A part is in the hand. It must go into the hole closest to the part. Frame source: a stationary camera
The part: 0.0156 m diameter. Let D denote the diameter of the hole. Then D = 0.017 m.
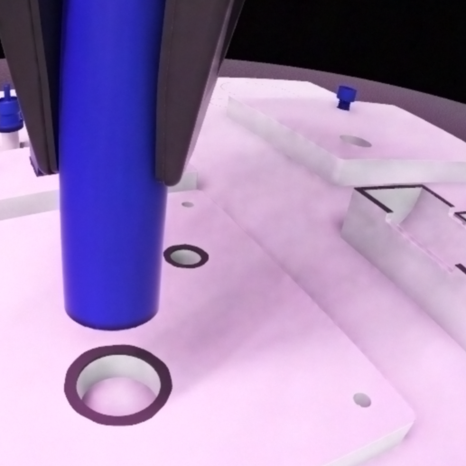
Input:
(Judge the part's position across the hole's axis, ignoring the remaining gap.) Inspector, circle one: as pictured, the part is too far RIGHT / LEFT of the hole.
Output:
Left
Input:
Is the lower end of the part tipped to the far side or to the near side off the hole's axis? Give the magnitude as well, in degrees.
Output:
7 deg to the near side
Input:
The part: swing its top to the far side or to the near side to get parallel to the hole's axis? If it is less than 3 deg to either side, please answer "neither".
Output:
near side
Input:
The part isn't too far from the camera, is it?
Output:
No, it isn't.
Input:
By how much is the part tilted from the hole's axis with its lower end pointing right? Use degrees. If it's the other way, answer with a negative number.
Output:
-1
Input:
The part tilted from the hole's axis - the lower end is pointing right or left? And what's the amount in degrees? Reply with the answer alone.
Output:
1 deg left
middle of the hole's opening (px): [118, 382]
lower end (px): [111, 305]
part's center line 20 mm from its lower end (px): [113, 187]
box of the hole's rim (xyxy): [75, 352, 160, 415]
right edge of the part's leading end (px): [159, 305]
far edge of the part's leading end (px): [111, 282]
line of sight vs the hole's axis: 42 deg
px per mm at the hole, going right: 4.9
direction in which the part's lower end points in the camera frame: [-0.10, 0.80, 0.59]
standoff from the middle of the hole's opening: 22.7 mm
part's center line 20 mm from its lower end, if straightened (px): [110, 193]
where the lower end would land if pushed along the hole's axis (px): [115, 396]
